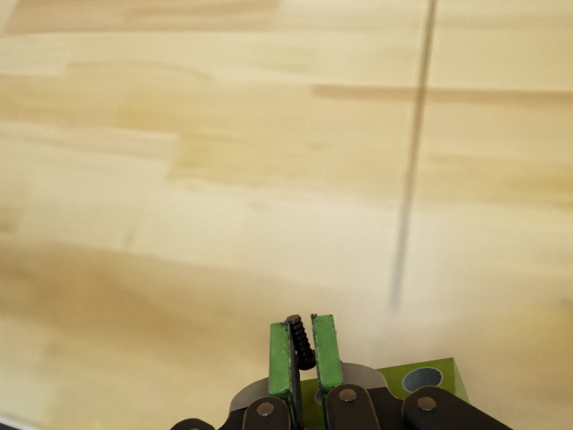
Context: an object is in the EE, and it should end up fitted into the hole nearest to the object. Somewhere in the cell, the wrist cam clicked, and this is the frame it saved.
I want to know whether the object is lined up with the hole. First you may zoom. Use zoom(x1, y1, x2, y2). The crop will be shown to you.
zoom(230, 290, 370, 430)
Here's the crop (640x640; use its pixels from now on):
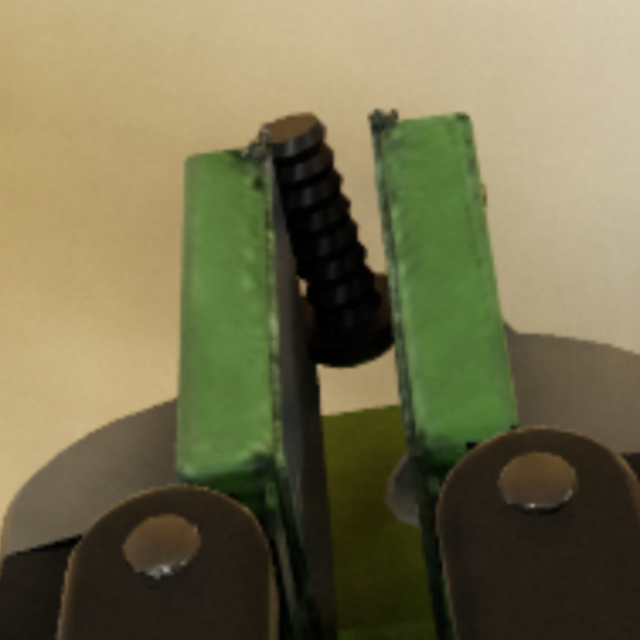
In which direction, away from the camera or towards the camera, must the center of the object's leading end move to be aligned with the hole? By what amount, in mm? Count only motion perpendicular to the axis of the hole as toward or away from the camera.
3 mm towards
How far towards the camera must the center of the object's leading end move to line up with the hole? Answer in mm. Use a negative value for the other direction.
+3
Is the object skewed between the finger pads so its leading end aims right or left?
right
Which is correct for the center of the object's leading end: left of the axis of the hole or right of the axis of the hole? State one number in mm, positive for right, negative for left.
-4
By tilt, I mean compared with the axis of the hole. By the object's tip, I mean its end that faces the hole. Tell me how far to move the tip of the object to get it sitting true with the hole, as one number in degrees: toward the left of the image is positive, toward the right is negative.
-4°
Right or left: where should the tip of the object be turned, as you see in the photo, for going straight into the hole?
right
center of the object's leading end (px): (360, 348)
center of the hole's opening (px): (466, 467)
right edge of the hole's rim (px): (539, 434)
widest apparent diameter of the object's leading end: 118 px
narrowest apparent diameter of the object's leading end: 56 px
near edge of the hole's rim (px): (486, 511)
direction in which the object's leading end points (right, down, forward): [0.31, 0.94, 0.14]
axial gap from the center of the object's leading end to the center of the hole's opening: 12 mm
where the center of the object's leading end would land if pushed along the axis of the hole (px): (412, 470)
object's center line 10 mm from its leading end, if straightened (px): (314, 239)
